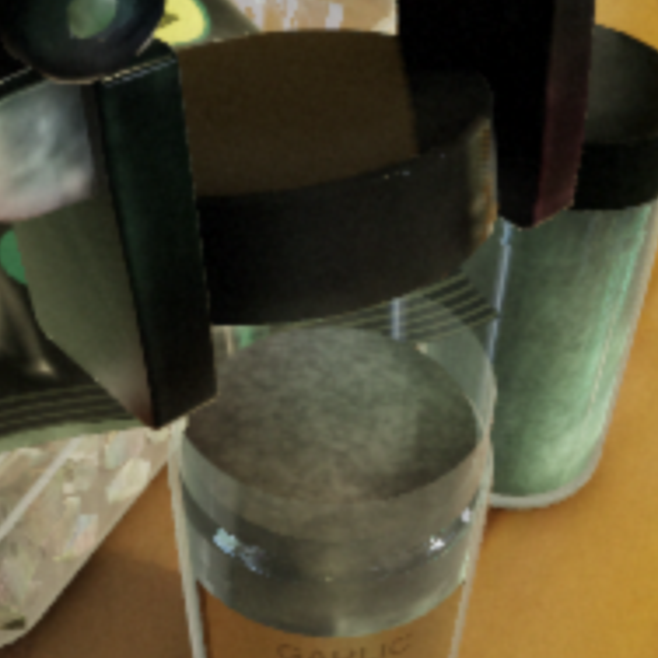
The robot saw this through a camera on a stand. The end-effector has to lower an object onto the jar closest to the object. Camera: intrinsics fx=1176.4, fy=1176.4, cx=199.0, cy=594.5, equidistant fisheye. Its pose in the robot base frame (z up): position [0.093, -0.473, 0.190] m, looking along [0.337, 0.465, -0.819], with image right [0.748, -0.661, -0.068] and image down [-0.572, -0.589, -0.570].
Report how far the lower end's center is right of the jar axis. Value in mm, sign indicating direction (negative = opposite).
-5.5

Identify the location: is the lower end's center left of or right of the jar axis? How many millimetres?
left, 5.5 mm

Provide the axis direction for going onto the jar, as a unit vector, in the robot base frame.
[0.00, 0.00, -1.00]

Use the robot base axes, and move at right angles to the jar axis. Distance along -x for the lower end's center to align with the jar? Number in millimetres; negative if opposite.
-4.2

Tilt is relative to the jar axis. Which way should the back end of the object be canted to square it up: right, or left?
It should be canted right.

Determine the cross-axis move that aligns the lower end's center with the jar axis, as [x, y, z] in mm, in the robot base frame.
[4.2, -3.7, 0.0]

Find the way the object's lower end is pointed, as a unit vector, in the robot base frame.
[-0.04, -0.18, -0.98]

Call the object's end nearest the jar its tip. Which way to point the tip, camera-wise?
Away from the camera.
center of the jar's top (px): (331, 425)
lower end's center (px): (283, 211)
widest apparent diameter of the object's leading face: 426 px
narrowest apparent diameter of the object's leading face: 196 px
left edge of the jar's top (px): (184, 424)
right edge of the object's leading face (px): (495, 196)
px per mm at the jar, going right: 8.0
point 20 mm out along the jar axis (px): (334, 304)

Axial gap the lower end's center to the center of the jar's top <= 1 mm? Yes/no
no
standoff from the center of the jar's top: 33.4 mm
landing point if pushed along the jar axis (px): (287, 426)
